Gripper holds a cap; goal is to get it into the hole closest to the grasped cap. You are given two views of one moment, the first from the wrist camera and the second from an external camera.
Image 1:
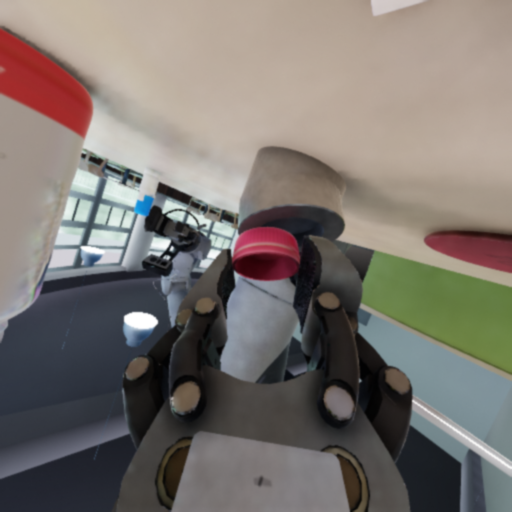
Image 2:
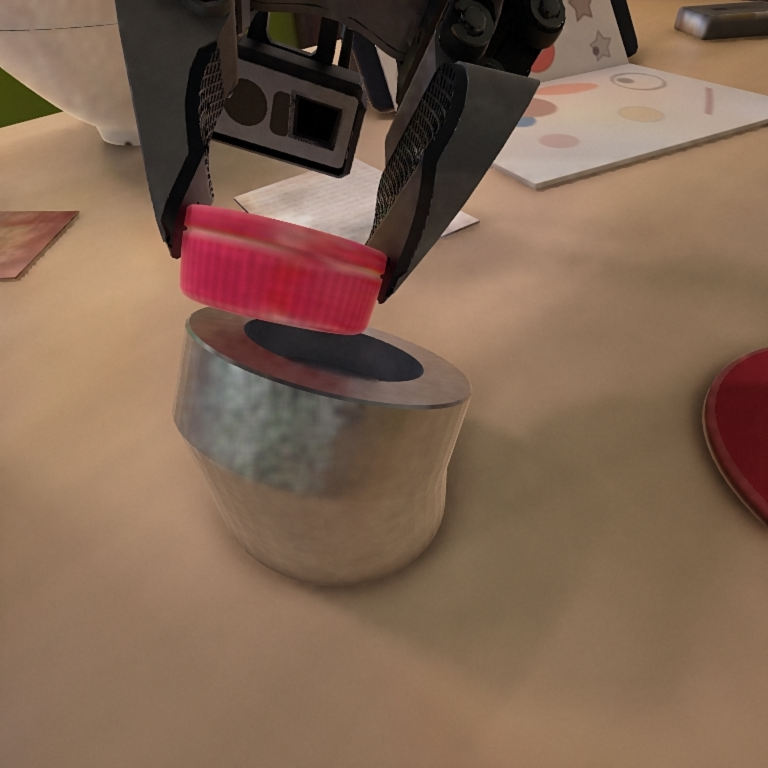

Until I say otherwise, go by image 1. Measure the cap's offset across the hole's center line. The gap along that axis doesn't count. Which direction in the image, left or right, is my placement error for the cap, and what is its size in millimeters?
Left, 15 mm

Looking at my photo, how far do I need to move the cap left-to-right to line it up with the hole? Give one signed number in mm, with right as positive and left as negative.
+15 mm

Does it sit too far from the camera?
Yes.

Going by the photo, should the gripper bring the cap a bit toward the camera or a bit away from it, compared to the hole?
A bit toward the camera, 3 mm.

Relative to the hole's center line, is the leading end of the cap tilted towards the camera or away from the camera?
away

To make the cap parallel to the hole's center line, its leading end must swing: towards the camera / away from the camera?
towards
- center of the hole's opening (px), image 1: [289, 234]
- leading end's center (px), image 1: [266, 243]
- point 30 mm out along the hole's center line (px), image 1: [291, 280]
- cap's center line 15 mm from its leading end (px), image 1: [265, 264]
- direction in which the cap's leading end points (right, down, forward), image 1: [0.04, -0.88, 0.48]
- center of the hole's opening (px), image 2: [336, 346]
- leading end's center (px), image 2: [275, 315]
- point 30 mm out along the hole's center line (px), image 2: [369, 214]
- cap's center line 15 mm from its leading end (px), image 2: [289, 245]
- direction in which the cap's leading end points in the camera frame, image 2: [-0.23, 0.96, 0.16]
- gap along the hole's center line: 5 mm
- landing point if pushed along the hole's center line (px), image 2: [271, 336]
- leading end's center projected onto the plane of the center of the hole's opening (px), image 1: [266, 237]

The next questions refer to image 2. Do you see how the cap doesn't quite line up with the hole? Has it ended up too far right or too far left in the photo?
It's ended up too far left.
